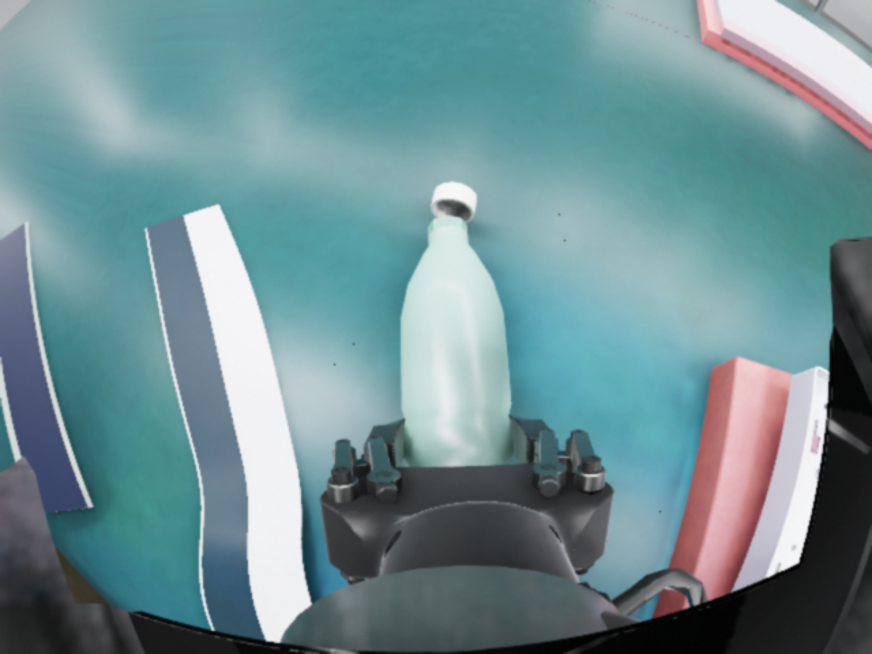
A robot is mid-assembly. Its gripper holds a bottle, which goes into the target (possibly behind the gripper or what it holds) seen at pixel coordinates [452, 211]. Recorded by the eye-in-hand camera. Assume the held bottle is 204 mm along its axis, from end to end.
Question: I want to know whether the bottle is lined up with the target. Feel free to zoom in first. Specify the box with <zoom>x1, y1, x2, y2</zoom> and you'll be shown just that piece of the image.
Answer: <zoom>330, 130, 580, 380</zoom>
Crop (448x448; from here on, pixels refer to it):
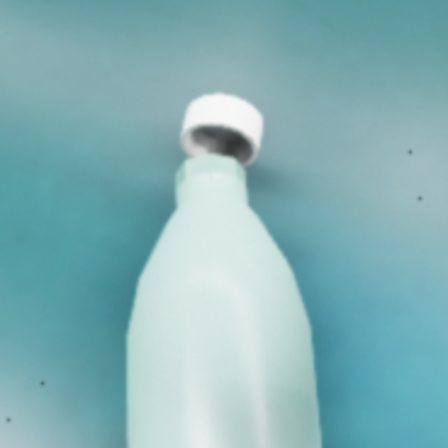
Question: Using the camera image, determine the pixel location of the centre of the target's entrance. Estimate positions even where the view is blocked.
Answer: [219, 147]
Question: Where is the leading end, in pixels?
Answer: [210, 173]
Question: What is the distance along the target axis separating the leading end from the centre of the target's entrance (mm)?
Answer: 17.9 mm
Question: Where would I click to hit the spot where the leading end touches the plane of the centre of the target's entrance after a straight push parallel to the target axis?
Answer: [218, 134]
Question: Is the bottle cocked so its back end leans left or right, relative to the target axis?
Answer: right
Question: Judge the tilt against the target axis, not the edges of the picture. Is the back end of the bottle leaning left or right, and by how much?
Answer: Right, 13°
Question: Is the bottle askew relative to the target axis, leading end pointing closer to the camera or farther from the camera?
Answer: farther
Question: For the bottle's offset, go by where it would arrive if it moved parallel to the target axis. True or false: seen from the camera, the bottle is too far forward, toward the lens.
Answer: True
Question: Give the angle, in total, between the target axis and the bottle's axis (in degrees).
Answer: 13°
